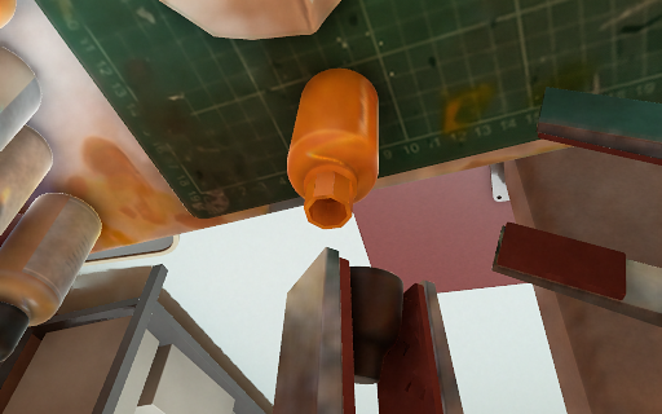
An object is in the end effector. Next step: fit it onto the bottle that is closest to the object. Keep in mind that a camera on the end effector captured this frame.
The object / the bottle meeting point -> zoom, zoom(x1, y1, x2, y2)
zoom(200, 54, 560, 414)
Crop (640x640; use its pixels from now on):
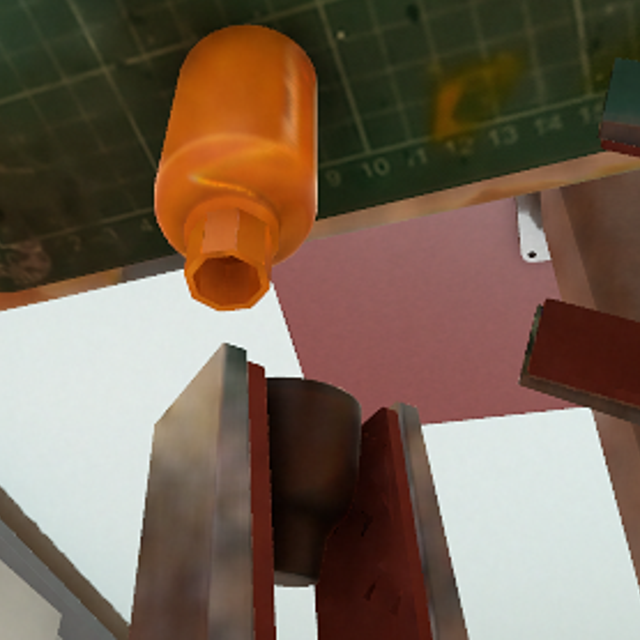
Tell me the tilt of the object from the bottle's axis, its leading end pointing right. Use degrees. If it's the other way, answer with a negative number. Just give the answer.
2
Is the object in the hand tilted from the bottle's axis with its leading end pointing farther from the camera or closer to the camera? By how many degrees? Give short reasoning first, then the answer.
If it were straight, the object would be seen about 50° from end-on
It's seen about 68° from end-on
Its tail end leans 68 - 50 = 18° farther from the camera, so its leading end points closer to the camera
Final answer: 18 deg closer
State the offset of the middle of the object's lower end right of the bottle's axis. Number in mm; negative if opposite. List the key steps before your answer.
Leading end at (294, 402), bottle at (226, 281)
Gap along the axis ≈ 30.2 mm
Pushed straight on, it lands at (298, 262)
Its miss has a component of 70.0 px right
Scale that way ≈ 5.91 px/mm
Offset = 70.0 / 5.91 = 11.8 mm
Final answer: 11.8
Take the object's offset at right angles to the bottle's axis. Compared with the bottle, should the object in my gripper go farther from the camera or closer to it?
It should go farther from the camera.
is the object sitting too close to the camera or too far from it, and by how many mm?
too close to the camera, 5.4 mm
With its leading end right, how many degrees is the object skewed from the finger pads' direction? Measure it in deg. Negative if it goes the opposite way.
0
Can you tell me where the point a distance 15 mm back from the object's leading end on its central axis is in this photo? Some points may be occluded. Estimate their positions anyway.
(285, 505)
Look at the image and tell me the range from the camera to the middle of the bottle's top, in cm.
16.3 cm
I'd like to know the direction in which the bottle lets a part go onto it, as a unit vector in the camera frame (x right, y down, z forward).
[0.07, -0.67, 0.74]
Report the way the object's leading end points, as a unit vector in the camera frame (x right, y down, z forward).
[0.12, -0.86, 0.49]
